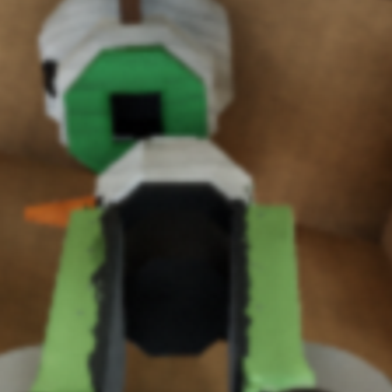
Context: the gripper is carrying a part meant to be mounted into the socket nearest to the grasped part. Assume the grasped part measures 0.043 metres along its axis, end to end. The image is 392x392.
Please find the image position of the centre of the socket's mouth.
(136, 119)
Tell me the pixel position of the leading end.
(173, 149)
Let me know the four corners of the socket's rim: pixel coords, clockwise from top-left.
(105, 94), (163, 89), (168, 144), (110, 149)
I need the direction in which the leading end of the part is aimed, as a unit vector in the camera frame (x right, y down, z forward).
[-0.08, -0.42, 0.91]
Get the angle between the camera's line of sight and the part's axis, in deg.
31 degrees
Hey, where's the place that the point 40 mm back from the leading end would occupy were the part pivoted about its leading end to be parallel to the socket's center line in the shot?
(180, 254)
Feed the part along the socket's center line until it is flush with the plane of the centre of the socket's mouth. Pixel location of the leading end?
(172, 136)
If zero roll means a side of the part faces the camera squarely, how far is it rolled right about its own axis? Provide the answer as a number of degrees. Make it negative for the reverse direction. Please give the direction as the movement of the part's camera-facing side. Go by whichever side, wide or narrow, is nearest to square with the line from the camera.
1
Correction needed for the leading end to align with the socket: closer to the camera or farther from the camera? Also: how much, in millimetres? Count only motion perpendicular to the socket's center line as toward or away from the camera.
closer, 3 mm
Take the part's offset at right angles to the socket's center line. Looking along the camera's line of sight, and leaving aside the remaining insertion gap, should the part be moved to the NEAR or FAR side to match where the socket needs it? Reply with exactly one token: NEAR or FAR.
NEAR
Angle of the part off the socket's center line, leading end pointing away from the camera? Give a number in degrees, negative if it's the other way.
-9
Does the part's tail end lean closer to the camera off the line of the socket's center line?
no
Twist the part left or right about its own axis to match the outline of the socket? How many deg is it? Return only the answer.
left, 5 degrees
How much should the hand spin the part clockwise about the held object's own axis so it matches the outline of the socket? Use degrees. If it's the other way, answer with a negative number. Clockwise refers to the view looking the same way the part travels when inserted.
-5
